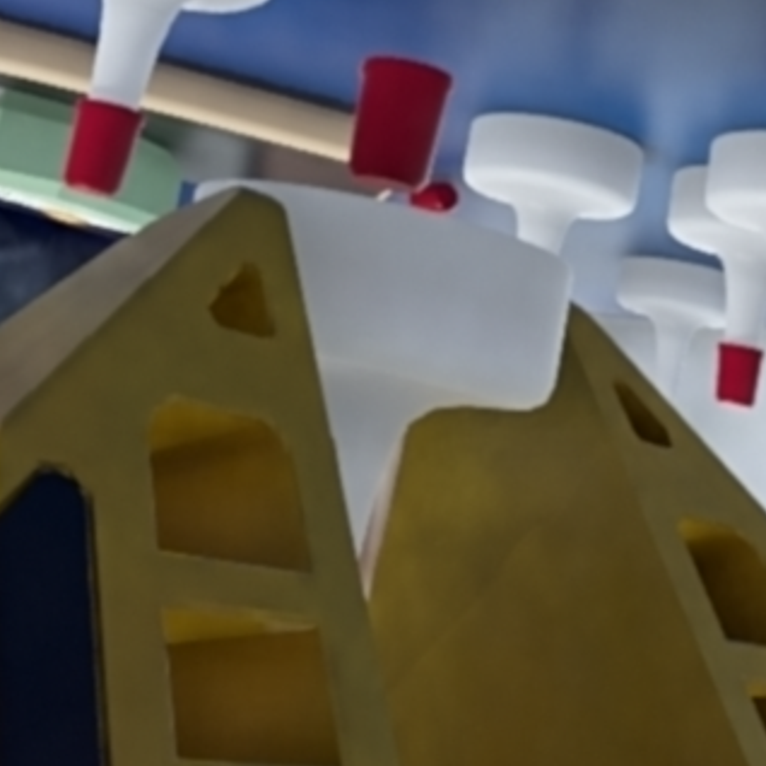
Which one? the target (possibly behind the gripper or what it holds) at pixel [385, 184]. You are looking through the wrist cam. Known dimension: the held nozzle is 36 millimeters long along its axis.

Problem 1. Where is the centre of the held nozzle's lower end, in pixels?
(383,230)

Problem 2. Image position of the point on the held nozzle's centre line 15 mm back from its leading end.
(345,413)

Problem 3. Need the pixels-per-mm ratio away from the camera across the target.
2.0

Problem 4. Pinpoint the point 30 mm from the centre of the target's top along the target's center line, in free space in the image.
(311,547)

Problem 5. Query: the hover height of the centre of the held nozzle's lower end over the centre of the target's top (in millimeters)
4.4 mm

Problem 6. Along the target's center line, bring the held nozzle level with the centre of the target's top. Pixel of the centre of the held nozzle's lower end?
(393,179)

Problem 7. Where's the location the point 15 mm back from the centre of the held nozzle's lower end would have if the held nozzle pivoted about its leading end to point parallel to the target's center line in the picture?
(346,414)

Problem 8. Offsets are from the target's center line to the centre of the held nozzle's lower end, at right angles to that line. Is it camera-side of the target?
Yes.
